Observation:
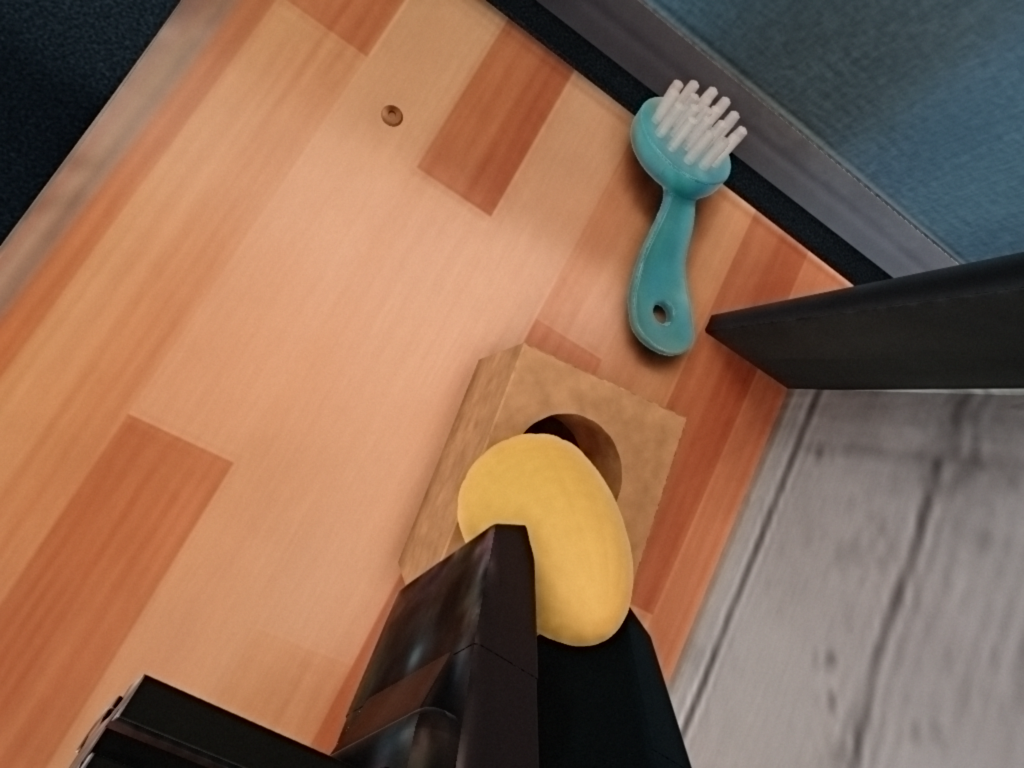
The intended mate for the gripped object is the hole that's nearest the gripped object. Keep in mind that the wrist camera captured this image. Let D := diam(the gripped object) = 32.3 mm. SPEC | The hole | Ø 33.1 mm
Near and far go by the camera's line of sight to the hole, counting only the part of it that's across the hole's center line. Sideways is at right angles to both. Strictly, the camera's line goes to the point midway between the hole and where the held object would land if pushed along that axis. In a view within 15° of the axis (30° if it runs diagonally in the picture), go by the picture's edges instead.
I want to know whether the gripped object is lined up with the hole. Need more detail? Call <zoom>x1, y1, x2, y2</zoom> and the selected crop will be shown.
<zoom>290, 270, 730, 710</zoom>
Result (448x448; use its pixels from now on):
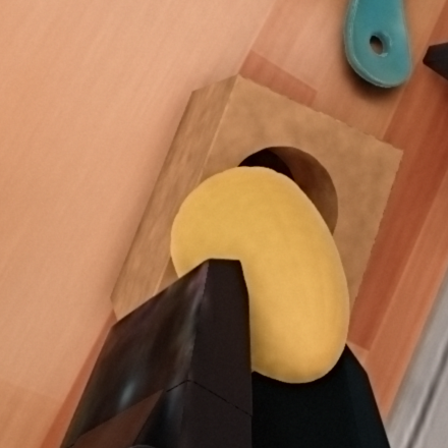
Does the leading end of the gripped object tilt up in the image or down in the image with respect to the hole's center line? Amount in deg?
up, 15 degrees
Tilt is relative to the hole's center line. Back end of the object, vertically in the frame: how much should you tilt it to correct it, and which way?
15°, up
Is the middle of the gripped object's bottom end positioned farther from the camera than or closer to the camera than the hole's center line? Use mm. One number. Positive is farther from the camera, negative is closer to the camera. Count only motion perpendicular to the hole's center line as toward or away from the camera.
-14
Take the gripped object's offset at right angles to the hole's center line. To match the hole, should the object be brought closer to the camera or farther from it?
Farther
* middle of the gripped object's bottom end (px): (243, 236)
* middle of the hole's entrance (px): (281, 210)
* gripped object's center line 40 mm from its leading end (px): (311, 351)
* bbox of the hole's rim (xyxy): [220, 146, 337, 275]
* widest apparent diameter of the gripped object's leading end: 148 px
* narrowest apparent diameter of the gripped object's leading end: 131 px
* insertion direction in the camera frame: [-0.30, 0.05, 0.95]
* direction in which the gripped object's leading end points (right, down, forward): [-0.22, -0.21, 0.95]
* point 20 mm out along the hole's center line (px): (317, 221)
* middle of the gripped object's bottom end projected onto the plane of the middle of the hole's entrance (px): (221, 225)
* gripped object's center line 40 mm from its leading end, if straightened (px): (334, 282)
